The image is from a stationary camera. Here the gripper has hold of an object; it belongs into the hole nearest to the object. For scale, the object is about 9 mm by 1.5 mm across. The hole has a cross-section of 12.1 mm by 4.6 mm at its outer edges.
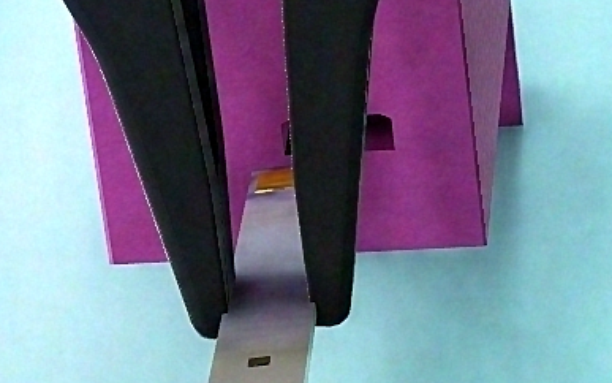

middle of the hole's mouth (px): [337, 134]
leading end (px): [294, 170]
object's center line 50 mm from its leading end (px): [277, 269]
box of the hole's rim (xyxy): [280, 113, 394, 155]
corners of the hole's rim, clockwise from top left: [280, 119], [390, 113], [394, 149], [284, 155]
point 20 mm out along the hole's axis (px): [323, 232]
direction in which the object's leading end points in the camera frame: [0.04, -0.20, 0.98]
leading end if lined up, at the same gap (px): [335, 149]
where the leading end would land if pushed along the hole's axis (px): [296, 155]

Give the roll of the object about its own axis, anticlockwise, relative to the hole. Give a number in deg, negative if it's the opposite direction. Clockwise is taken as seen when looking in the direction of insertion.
3

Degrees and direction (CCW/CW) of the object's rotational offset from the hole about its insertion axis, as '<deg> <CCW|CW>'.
3 CCW

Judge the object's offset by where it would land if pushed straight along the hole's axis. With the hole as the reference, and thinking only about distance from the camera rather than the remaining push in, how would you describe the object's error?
Further from the camera than the target

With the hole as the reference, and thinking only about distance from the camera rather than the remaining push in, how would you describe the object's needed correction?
Closer to the camera

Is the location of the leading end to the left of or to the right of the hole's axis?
left

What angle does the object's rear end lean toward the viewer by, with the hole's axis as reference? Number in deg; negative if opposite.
20

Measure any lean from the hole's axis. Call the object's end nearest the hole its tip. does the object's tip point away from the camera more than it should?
yes

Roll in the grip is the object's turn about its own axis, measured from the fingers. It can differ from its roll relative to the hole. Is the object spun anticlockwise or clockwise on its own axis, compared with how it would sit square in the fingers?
anticlockwise
